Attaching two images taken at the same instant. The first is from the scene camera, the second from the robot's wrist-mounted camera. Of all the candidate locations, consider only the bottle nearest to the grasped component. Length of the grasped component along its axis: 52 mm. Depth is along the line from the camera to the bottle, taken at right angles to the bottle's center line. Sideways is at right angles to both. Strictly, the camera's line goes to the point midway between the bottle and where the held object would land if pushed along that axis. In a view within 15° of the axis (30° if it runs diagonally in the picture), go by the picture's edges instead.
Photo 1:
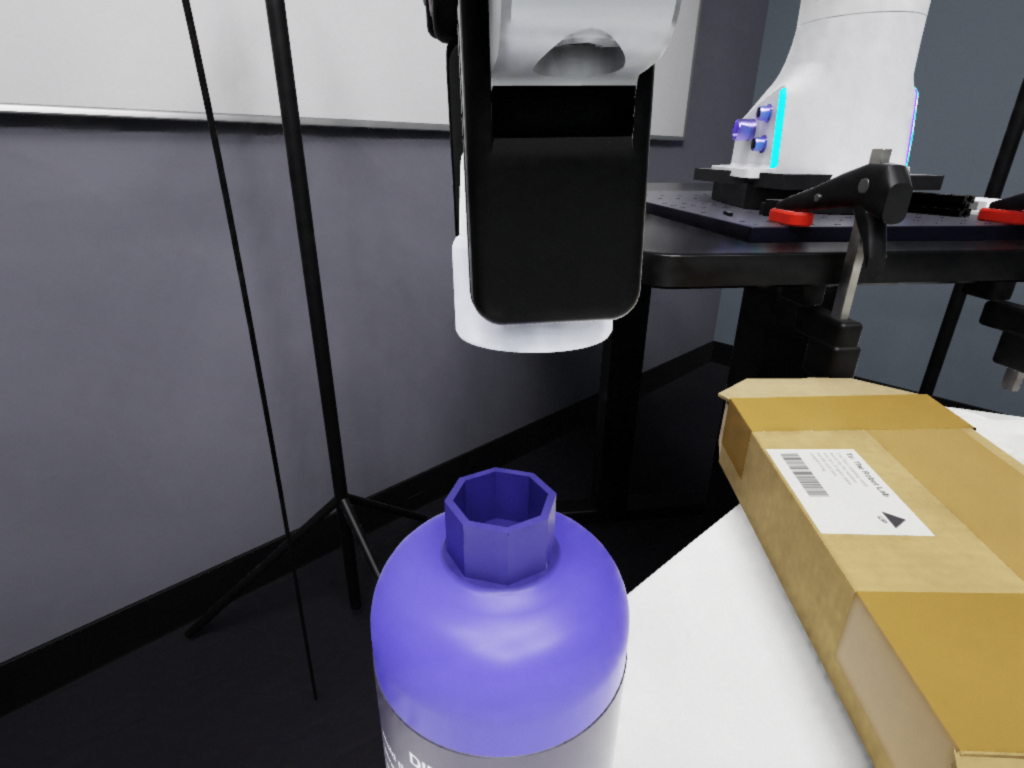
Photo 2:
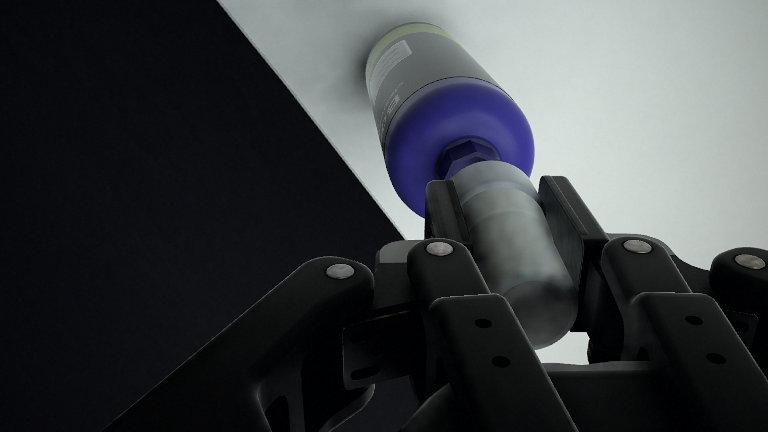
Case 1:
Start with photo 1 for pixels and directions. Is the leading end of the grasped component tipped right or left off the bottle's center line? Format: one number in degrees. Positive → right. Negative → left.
1
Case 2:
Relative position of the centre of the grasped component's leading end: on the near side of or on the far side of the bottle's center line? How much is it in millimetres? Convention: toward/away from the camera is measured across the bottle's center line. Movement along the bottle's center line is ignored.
Far side, 3.7 mm
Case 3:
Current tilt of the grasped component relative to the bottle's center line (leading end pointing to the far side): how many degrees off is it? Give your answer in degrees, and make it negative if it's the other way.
-3
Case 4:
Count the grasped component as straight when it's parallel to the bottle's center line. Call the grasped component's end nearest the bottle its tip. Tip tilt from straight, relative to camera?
3° toward the camera.
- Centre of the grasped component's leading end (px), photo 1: (533, 330)
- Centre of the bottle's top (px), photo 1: (501, 496)
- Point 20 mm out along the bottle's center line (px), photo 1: (502, 393)
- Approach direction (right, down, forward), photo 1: [-0.01, 0.92, 0.39]
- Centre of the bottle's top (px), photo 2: (475, 182)
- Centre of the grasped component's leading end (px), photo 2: (487, 205)
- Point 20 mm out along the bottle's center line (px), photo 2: (489, 209)
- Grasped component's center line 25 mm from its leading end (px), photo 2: (505, 250)
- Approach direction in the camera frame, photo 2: [-0.08, -0.41, 0.91]
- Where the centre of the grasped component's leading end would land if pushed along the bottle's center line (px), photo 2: (466, 165)
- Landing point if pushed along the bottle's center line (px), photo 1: (529, 485)
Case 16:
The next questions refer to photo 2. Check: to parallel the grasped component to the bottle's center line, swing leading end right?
No
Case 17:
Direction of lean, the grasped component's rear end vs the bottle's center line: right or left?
Left
